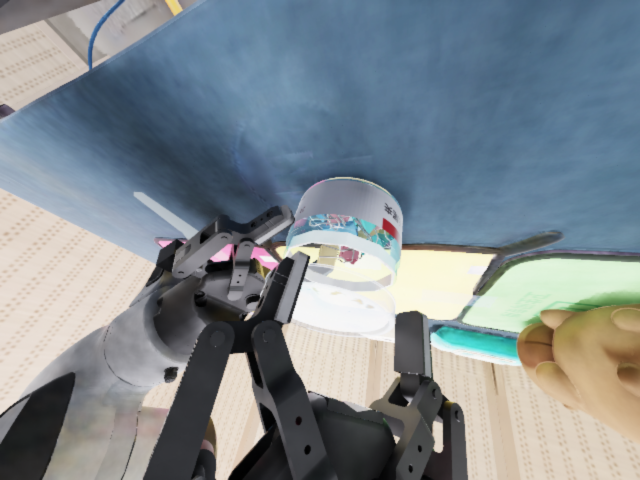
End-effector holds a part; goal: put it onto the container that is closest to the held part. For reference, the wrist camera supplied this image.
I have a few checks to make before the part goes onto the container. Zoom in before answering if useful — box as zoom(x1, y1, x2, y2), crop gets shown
zoom(230, 180, 460, 410)
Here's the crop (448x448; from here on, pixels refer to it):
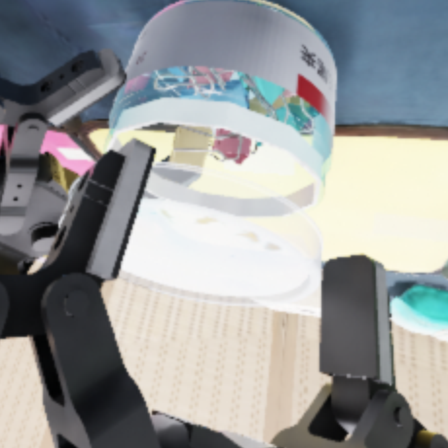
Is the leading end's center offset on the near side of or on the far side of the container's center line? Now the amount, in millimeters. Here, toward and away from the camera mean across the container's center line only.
Unclear from this view: somewhere between 6.0 mm to the near side and 4.0 mm to the far side. I'd look again from closer, or from another side.
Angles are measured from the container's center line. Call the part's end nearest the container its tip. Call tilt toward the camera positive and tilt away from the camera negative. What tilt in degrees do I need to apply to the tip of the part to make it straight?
+7.4°
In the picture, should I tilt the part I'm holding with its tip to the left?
No
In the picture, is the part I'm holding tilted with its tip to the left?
Yes
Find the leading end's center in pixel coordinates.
[189, 231]
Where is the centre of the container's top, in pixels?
[209, 178]
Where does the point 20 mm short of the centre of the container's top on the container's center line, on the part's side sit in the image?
[200, 222]
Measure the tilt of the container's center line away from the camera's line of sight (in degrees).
67.6
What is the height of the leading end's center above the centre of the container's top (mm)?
24.9
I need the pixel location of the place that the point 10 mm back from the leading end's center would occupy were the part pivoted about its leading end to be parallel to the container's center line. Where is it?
[184, 255]
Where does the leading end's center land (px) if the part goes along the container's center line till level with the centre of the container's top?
[201, 176]
